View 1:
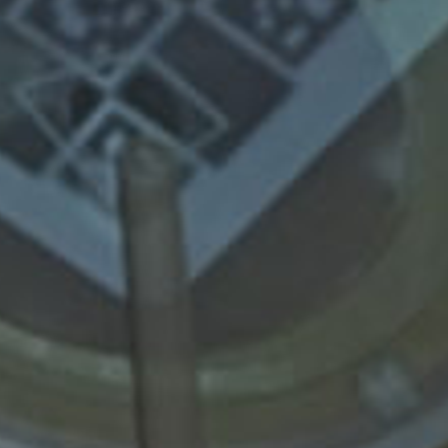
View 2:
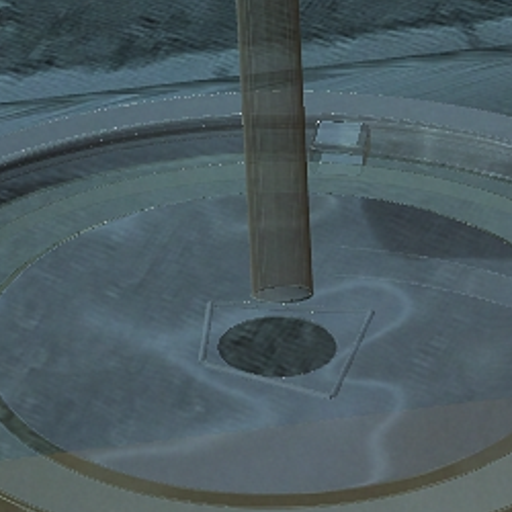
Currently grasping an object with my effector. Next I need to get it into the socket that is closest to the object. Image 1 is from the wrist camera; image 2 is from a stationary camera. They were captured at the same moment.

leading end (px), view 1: [145, 158]
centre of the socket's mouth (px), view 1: [111, 126]
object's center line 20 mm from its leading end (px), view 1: [157, 291]
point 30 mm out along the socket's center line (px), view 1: [60, 289]
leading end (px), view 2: [282, 295]
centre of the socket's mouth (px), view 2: [293, 341]
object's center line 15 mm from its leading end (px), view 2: [274, 142]
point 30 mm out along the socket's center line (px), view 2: [283, 57]
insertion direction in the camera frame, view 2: [0.04, 0.86, 0.50]
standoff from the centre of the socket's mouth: 2.8 mm
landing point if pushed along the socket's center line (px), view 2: [283, 320]
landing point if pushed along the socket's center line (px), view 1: [149, 144]
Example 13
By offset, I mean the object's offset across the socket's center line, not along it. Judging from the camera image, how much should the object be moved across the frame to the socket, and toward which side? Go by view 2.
0.9 mm toward the right
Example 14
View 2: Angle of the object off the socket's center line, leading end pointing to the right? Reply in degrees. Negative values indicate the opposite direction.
1
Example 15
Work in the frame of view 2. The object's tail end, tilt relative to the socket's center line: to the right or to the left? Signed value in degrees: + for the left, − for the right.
1
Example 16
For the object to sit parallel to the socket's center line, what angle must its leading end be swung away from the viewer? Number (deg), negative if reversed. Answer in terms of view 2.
14
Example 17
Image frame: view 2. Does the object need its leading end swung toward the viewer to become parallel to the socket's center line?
no
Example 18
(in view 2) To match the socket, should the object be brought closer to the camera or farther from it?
Closer
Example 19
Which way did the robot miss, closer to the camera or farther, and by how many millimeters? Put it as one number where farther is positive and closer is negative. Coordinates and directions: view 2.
+4.0 mm
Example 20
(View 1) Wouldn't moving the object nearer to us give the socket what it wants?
Yes
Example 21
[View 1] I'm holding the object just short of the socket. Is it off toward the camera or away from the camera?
It's off away from the camera.
